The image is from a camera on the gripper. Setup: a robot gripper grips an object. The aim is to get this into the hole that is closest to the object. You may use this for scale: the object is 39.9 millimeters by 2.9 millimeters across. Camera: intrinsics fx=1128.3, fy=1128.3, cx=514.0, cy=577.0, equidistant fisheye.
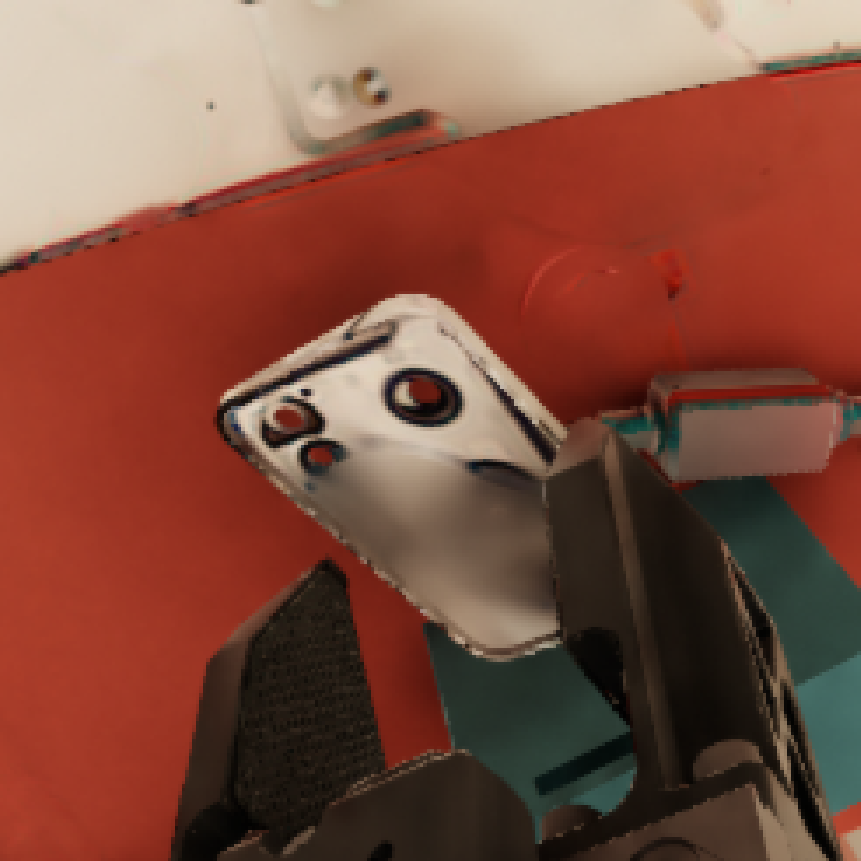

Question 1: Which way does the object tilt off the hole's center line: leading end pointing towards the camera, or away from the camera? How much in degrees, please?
Away, 3°
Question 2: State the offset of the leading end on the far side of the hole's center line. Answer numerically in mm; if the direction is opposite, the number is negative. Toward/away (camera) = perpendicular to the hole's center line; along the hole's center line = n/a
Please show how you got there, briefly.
Leading end at (590, 627), hole at (648, 732)
Gap along the axis ≈ 24.9 mm
Pushed straight in, it lands at (645, 733)
Its miss has a component of 0.9 px away from the camera
Scale that way ≈ 4.16 px/mm
Offset = 0.9 / 4.16 = 0.2 mm
Answer: 0.2
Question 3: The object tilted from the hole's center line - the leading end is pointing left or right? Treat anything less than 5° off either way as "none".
Right
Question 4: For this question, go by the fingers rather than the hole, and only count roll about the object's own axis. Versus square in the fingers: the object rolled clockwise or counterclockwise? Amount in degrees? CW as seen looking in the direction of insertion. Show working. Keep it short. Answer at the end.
Across its leading end, its midline runs from (498, 658) to (693, 593)
Square in the fingers, that would run from (497, 681) to (690, 569)
So it's rolled about 15° clockwise
Answer: Clockwise, 15°
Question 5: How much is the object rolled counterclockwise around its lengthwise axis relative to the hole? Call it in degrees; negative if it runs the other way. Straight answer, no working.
-26
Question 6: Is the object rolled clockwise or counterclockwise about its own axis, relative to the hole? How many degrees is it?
Clockwise, 26°
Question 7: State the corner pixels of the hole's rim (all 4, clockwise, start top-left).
(532, 778), (756, 667), (767, 684), (539, 797)
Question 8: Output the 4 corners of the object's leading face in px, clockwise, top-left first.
(499, 651), (693, 585), (693, 601), (497, 665)
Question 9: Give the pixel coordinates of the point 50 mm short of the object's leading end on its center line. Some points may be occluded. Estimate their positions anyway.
(371, 415)
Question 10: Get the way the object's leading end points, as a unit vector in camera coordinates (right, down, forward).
[0.60, 0.57, 0.57]
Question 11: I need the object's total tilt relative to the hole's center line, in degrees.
14°
